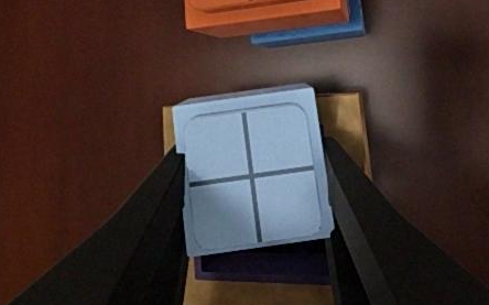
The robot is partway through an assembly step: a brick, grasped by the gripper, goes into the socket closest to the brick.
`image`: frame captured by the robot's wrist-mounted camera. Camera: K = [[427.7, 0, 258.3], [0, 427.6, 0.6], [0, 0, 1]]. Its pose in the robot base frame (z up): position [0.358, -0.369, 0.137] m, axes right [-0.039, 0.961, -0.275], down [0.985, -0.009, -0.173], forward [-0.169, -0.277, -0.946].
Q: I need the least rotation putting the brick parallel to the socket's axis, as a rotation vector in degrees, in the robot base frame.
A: [16, -2, 0]
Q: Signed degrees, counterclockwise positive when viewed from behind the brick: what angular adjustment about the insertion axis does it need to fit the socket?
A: -3
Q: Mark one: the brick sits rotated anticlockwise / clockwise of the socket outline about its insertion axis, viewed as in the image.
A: anticlockwise
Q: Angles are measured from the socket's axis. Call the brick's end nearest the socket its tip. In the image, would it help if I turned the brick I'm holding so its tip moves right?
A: Yes
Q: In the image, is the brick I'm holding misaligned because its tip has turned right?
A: No
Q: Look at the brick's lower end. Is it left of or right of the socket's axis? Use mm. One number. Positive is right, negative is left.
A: 0.6
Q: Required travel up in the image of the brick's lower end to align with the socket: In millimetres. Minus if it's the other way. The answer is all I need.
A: -14.0
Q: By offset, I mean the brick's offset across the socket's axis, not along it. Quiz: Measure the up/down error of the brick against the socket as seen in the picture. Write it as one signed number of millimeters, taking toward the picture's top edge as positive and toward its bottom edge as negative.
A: +14.0 mm
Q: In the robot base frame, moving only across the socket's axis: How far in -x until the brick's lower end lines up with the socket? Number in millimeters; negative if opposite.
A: -14.1
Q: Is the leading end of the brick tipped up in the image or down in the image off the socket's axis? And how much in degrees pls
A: up, 2°
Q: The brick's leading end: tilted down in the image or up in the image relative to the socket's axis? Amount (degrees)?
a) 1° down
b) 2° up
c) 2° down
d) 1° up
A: b
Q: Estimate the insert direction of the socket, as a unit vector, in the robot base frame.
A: [0.00, 0.00, -1.00]
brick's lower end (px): (253,151)
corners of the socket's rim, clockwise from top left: (195,138), (316,132), (330,276), (201,271)
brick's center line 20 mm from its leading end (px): (251,171)
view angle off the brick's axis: 11°
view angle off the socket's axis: 22°
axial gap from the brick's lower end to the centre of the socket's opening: 6.5 mm
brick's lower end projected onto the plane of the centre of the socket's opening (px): (260,148)
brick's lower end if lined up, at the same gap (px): (251,209)
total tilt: 16°
